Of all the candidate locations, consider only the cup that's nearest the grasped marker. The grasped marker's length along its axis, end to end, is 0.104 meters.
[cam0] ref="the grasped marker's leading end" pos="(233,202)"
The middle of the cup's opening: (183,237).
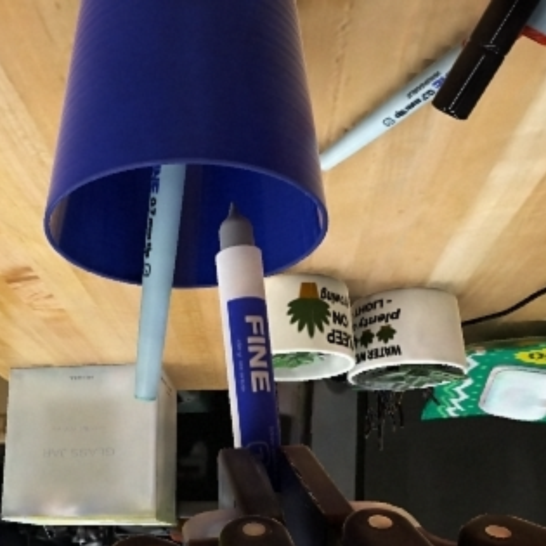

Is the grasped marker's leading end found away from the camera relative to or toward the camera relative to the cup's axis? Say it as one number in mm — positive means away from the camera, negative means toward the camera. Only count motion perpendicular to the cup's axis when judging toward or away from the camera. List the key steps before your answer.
Leading end at (233,202), cup at (183,237)
Gap along the axis ≈ 0.1 mm
Pushed straight in, it lands at (233,202)
Its miss has a component of 33.5 px toward the camera
Scale that way ≈ 1.68 px/mm
Offset = 33.5 / 1.68 = 19.9 mm
Answer: -19.9

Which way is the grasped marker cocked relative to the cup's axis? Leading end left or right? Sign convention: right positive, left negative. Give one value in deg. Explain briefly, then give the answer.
Leading end at (233,202)
50 mm back along its center line: (251,386)
If it were straight, that would be at (233,388)
The difference has a component of 16.9 px right
At about 4.08 px/mm, that's 16.9 / 4.08 = 4.1 mm
Its back end leans asin(4.1 / 50) = 5° that way, so its leading end points left
Answer: -5

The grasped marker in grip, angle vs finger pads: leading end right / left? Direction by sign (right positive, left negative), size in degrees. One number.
0
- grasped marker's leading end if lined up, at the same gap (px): (183,237)
